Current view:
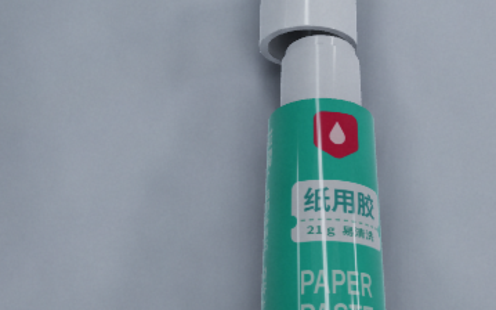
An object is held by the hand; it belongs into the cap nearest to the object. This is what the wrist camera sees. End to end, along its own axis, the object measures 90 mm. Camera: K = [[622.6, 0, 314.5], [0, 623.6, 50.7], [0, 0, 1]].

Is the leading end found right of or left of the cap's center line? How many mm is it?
right, 3.1 mm

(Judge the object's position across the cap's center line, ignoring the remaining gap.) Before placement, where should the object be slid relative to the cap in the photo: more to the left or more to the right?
It should be slid more to the left.

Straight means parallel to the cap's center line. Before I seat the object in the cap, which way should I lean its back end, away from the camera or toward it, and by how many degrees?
Away from the camera, by 7 degrees.

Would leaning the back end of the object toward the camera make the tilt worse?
Yes

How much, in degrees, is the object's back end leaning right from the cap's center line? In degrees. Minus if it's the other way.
0

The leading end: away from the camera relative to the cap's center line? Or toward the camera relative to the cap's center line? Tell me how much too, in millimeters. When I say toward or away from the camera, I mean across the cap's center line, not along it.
toward, 2.0 mm

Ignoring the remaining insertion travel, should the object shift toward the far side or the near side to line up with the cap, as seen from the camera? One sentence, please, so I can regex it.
It should shift toward the far side.

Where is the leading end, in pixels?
(320, 54)

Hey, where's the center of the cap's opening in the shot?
(308, 48)

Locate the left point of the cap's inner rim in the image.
(267, 49)

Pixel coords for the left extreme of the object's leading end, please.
(285, 54)

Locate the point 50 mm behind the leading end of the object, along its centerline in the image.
(322, 256)

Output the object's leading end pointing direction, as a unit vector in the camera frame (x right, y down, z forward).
[-0.01, -0.84, 0.54]

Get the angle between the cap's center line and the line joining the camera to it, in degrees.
64°

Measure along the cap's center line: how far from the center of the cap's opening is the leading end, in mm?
2.5 mm

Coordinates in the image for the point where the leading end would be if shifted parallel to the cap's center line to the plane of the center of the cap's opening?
(320, 45)
